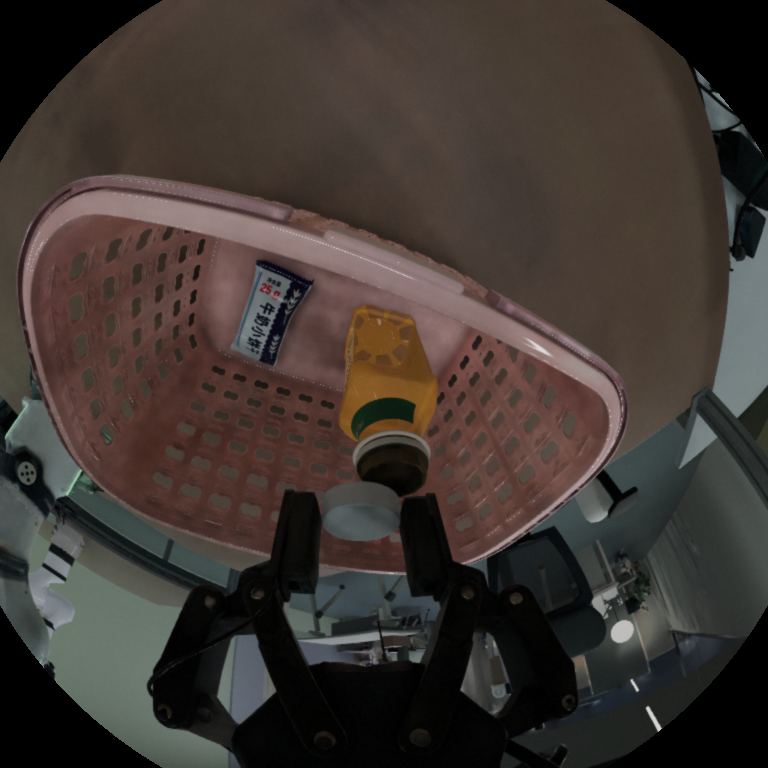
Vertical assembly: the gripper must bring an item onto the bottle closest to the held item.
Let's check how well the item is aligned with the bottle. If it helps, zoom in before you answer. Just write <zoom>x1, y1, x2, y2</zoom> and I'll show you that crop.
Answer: <zoom>210, 380, 450, 620</zoom>
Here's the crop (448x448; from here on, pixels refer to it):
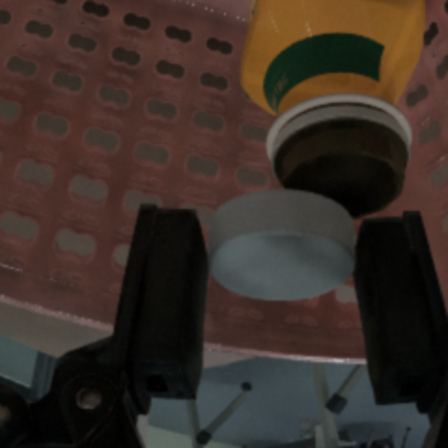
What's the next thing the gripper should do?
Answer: Shift the item 17.5 mm right and 6.2 mm toward the camera. Then guide it straight on.
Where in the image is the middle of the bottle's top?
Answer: (343, 188)
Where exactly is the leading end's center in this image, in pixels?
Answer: (280, 230)
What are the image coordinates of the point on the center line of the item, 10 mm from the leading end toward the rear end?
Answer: (281, 262)
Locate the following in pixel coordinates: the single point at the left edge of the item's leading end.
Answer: (209, 232)
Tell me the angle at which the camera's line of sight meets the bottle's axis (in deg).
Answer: 55 degrees
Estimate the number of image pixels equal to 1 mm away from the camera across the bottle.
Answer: 2.1
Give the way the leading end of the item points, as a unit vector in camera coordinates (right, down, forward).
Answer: [-0.07, -0.58, 0.81]
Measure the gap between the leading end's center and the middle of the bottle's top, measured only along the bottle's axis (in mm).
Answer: 8.6 mm
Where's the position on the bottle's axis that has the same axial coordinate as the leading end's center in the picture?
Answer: (346, 215)
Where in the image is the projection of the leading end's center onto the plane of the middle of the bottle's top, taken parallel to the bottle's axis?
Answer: (280, 204)
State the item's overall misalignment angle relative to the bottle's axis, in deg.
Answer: 1 degree
